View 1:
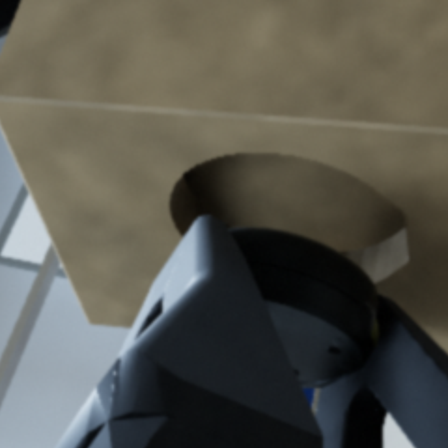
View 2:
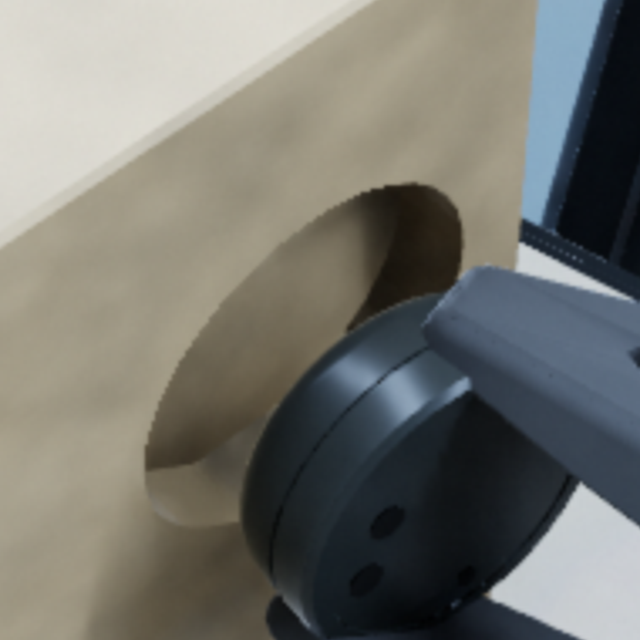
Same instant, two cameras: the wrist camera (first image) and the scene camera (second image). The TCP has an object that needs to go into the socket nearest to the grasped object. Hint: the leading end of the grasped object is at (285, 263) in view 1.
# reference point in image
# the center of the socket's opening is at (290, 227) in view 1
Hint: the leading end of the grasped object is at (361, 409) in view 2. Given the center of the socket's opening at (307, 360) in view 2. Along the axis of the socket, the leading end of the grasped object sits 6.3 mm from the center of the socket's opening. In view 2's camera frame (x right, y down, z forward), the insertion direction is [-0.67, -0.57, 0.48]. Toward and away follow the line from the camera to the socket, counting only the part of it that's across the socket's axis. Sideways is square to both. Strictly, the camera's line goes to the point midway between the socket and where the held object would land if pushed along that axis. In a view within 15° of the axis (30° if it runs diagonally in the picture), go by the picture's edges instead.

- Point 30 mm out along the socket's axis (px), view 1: (249, 412)
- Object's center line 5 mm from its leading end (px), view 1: (277, 295)
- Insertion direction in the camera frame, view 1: [0.17, -0.82, 0.54]
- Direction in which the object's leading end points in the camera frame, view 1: [0.21, -0.87, 0.45]
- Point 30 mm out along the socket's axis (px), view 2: (566, 593)
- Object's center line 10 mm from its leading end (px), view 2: (437, 488)
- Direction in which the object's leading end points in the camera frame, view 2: [-0.59, -0.58, 0.56]
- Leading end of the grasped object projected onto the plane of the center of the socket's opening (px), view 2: (308, 363)
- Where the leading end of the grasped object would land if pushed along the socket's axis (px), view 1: (293, 227)

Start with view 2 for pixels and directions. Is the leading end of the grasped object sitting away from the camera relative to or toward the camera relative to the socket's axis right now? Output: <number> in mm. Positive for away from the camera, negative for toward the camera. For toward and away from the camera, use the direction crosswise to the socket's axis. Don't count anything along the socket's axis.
0.4

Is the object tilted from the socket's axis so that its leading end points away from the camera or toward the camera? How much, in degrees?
Away, 5.2°

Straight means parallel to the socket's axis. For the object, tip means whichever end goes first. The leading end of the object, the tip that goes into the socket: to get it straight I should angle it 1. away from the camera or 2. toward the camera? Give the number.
2

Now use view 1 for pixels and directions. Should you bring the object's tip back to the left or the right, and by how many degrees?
The left, 1.8°
